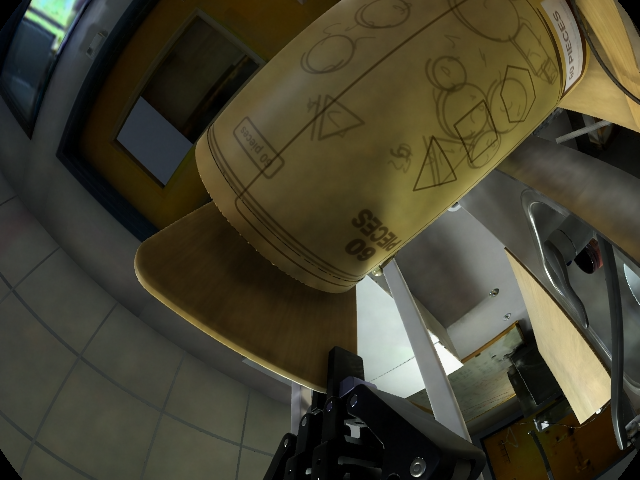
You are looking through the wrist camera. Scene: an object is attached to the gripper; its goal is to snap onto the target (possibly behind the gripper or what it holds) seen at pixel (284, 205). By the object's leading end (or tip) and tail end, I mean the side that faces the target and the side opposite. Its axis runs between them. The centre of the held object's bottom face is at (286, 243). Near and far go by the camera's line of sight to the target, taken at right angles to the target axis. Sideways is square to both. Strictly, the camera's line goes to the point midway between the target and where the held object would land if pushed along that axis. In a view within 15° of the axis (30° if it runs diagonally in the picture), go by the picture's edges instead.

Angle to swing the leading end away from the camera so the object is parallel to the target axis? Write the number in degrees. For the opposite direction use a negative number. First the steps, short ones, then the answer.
Leading end at (286, 243)
10 mm back along its center line: (281, 251)
If it were straight, that would be at (278, 250)
The difference has a component of 0.1 px away from the camera
At about 0.51 px/mm, that's 0.1 / 0.51 = 0.2 mm
Its tail end leans asin(0.2 / 10) = 1° that way, so its leading end points toward the camera
Answer: 1
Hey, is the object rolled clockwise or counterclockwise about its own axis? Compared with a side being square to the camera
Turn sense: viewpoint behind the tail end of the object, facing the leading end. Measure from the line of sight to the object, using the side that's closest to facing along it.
clockwise
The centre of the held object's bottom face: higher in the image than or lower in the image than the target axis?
lower
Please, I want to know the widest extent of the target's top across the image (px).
211 px
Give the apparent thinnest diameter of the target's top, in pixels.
79 px
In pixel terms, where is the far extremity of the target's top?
(305, 190)
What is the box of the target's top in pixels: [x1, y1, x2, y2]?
[194, 134, 353, 293]
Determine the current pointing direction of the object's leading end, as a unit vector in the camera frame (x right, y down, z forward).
[0.54, -0.76, -0.37]
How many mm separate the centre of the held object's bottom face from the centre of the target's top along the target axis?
21.2 mm
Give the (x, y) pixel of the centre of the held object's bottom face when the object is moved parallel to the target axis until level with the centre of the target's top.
(303, 227)
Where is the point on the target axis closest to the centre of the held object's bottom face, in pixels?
(268, 220)
